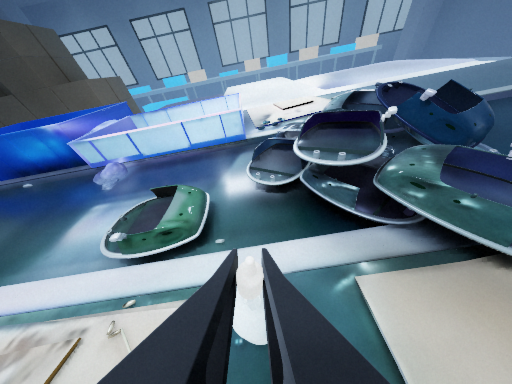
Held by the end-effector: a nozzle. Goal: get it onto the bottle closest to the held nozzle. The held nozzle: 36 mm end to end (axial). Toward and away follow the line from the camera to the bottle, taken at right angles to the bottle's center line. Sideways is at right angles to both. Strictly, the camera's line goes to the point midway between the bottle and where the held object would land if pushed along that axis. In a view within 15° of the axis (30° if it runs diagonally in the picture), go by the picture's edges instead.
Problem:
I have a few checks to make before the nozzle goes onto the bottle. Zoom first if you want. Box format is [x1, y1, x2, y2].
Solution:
[210, 250, 310, 350]
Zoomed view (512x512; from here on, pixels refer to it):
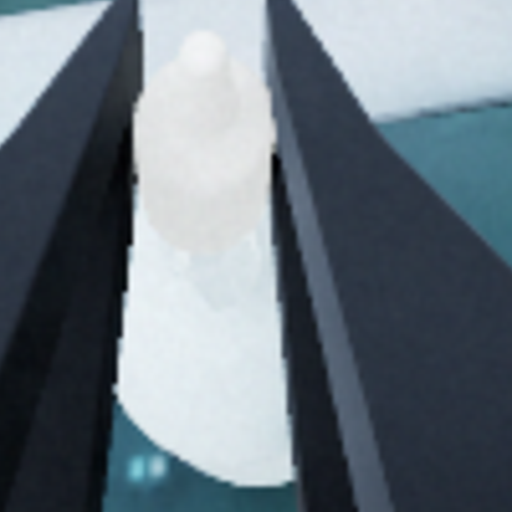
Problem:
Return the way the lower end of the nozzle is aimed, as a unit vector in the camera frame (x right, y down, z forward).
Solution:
[0.00, 0.76, 0.65]
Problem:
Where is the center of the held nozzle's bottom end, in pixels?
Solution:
[205, 177]
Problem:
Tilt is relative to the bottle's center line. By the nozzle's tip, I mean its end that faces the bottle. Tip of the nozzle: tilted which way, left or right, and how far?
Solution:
8° to the left
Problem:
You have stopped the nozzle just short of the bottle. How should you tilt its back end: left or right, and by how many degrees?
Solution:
Left, 8°
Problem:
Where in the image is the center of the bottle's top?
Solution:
[200, 228]
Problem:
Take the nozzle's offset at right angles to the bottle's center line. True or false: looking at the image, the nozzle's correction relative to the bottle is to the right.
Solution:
False
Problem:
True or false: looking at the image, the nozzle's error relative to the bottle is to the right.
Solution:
True
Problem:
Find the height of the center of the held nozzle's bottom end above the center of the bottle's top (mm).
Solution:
17.8 mm
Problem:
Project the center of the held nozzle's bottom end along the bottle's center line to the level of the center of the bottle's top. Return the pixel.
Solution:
[227, 220]
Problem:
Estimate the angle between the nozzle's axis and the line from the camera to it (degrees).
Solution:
18°
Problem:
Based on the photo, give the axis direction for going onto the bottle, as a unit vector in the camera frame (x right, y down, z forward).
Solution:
[0.15, 0.75, 0.65]
